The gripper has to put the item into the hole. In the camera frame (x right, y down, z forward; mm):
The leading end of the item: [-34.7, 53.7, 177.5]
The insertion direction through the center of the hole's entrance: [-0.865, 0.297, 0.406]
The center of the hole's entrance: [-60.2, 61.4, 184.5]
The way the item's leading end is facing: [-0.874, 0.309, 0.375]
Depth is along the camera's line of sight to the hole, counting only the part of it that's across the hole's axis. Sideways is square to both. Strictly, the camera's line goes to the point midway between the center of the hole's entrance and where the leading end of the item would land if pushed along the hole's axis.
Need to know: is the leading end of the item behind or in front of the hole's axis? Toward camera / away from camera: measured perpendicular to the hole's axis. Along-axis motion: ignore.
Behind
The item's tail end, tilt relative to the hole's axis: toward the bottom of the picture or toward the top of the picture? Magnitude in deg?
0.9 degrees up
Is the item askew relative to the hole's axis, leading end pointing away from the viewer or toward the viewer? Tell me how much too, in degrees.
1.7 degrees toward
